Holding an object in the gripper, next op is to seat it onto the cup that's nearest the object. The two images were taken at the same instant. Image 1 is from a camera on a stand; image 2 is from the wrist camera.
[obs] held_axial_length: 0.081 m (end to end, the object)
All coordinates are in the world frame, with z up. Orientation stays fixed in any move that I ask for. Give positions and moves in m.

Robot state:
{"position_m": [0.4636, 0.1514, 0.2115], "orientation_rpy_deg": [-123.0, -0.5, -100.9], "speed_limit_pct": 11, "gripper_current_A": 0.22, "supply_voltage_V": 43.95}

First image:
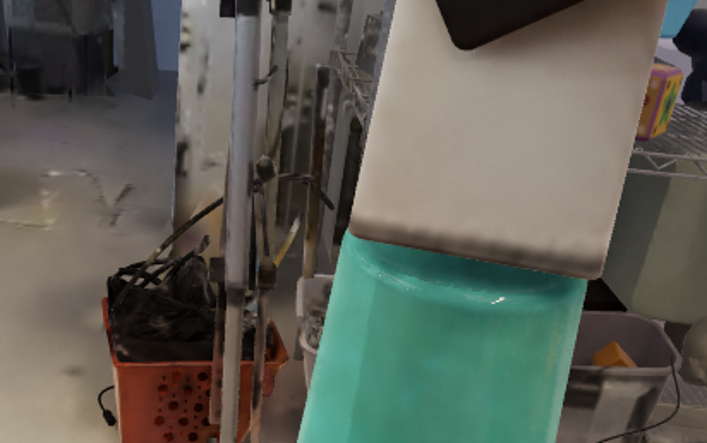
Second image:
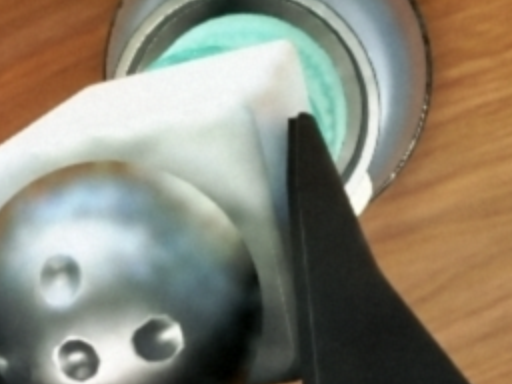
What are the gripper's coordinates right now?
[0.4636, 0.1514, 0.2115]
